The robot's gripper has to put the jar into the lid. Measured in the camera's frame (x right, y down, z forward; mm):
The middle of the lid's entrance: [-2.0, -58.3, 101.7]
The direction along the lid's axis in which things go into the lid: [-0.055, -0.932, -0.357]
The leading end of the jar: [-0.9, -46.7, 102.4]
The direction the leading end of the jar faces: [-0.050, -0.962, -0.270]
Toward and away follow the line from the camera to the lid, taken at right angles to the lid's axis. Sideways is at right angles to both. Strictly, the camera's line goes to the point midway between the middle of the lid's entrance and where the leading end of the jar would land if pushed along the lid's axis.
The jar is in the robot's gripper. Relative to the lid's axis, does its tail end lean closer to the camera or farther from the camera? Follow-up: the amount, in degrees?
5° closer

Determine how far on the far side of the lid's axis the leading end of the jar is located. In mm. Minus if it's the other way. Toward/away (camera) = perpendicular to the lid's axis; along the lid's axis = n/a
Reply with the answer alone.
-3.5

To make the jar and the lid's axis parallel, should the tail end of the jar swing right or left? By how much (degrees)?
0°

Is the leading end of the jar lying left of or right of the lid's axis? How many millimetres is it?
0.4 mm right
